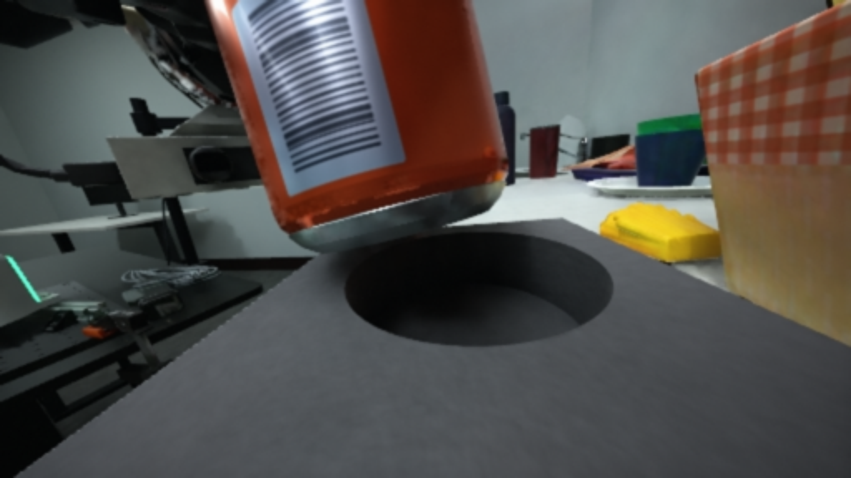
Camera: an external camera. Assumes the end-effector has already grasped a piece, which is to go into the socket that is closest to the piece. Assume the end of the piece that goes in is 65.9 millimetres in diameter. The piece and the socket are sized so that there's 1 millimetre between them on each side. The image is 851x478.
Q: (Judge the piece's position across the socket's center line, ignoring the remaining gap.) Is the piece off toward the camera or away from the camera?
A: away from the camera

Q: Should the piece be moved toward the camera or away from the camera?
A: toward the camera

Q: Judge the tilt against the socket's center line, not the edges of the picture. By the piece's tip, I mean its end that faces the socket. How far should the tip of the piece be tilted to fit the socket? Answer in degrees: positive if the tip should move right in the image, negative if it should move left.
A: -9°

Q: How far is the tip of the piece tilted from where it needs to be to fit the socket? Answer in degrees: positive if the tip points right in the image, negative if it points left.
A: +9°

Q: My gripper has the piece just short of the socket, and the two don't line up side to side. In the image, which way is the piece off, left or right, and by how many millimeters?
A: Left, 17.0 mm

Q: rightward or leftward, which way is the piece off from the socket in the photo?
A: leftward

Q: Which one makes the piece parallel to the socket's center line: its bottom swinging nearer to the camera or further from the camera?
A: further

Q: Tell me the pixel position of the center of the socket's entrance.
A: (467, 263)

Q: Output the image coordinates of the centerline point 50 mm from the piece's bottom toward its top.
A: (362, 60)

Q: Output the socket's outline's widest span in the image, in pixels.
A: 268 px

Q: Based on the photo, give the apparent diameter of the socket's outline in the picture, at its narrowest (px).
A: 115 px

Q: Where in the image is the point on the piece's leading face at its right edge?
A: (494, 207)

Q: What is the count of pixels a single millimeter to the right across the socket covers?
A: 3.5

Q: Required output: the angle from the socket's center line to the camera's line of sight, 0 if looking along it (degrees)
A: 67 deg

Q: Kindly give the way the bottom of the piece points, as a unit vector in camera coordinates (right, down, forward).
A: [0.25, 0.96, 0.11]

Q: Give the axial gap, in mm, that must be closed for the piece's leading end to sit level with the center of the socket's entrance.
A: 9.6 mm

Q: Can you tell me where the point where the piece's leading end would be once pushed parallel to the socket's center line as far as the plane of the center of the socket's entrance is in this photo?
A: (410, 258)
